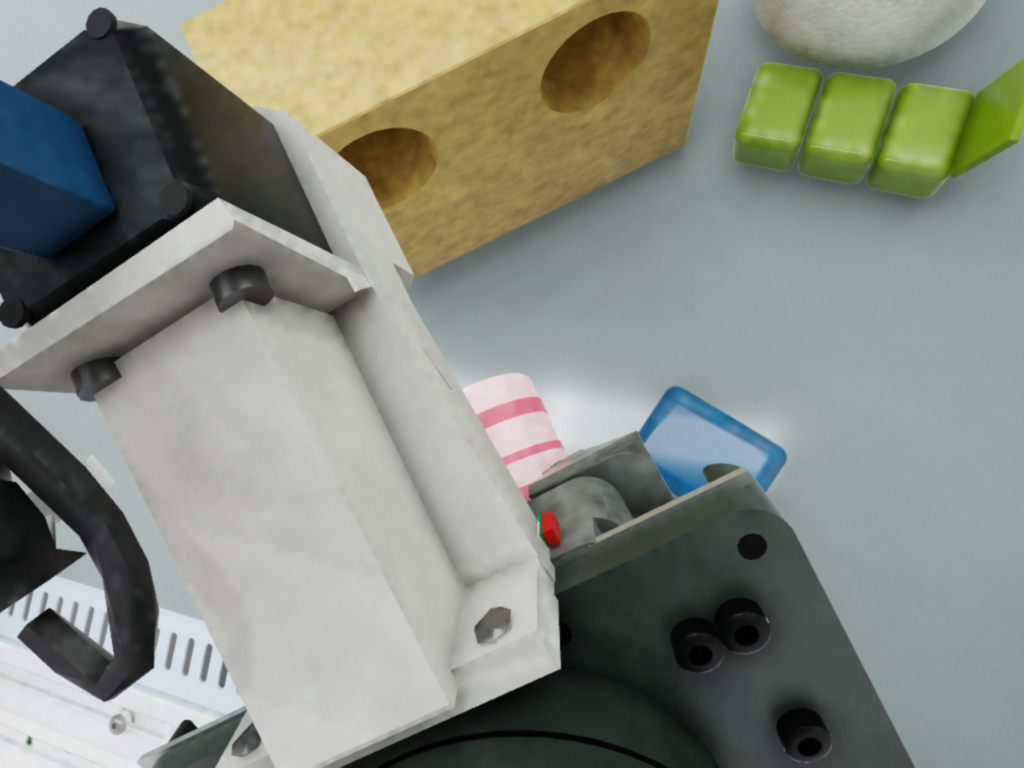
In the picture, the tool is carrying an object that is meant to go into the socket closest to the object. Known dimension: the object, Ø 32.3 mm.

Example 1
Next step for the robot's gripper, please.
It's lined up and straight, so guide it straight in.
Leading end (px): [477, 396]
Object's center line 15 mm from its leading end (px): [498, 443]
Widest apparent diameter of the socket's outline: 122 px
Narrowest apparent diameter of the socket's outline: 75 px
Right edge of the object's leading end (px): [527, 374]
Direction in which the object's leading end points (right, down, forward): [-0.40, -0.88, 0.26]
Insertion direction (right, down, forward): [-0.42, -0.88, 0.24]
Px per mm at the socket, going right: 3.2
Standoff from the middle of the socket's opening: 78.8 mm
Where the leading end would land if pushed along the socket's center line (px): [378, 178]
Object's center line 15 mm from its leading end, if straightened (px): [499, 443]
